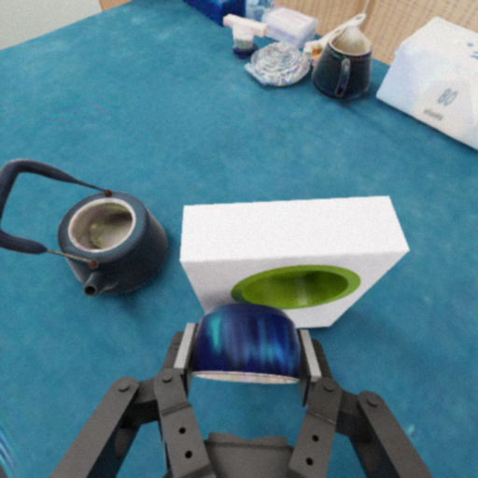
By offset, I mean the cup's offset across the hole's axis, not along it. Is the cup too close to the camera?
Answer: No.
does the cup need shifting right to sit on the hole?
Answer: yes
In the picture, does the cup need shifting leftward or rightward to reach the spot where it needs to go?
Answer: It needs shifting rightward.
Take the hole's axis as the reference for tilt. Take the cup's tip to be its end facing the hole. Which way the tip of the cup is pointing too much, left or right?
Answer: It points too much to the right.
